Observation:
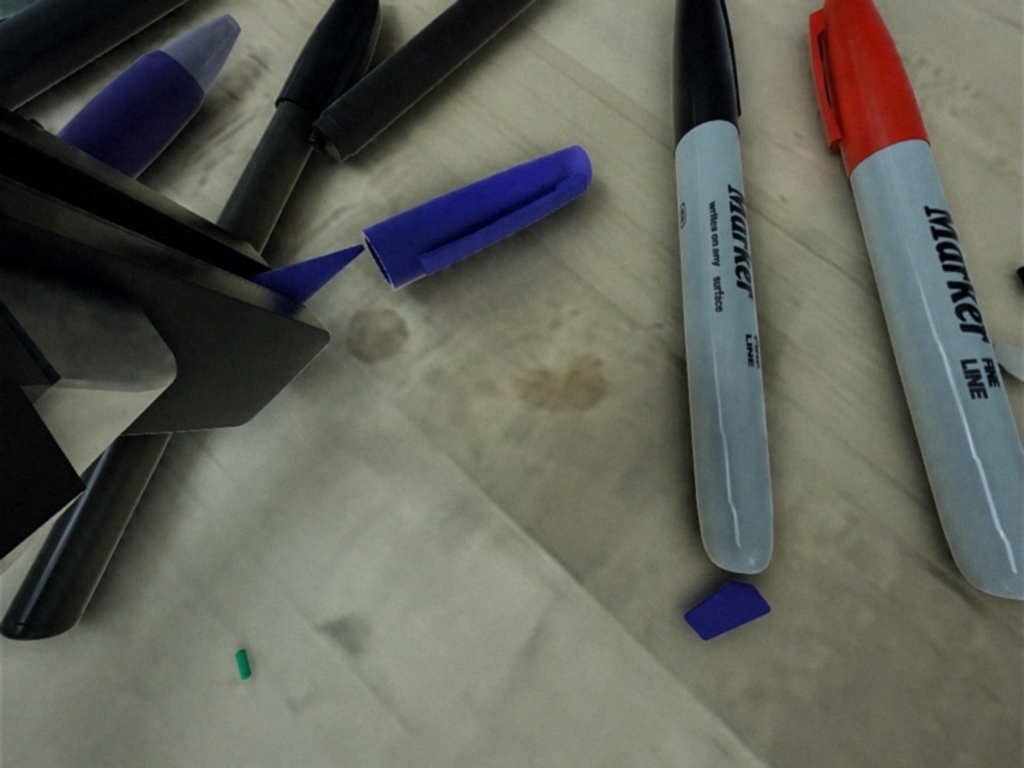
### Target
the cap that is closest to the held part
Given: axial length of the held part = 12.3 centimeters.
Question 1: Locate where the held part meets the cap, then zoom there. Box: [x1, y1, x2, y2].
[240, 170, 410, 340]
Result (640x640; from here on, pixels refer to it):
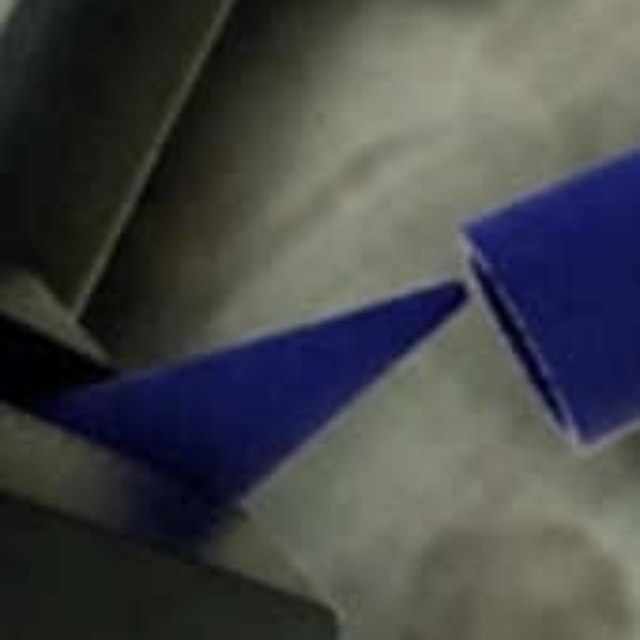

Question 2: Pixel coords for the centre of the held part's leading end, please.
x=465, y=288

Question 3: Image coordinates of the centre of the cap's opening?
x=519, y=345

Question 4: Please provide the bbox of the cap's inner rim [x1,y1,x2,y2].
[468, 253, 569, 432]

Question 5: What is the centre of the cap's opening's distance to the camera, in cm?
7.8 cm

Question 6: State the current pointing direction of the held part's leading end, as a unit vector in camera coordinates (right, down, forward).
[0.69, -0.61, 0.38]

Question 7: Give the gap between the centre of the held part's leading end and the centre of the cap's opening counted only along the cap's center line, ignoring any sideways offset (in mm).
1.1 mm

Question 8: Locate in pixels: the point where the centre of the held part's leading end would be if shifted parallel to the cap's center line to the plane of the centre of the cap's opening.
x=486, y=279

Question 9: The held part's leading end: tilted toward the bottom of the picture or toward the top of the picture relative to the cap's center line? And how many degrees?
Up, 4 degrees

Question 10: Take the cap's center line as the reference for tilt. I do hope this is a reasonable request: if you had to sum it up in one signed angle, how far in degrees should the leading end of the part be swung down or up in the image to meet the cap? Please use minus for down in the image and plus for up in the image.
-4°

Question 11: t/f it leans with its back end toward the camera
true

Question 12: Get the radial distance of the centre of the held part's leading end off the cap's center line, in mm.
3.6 mm
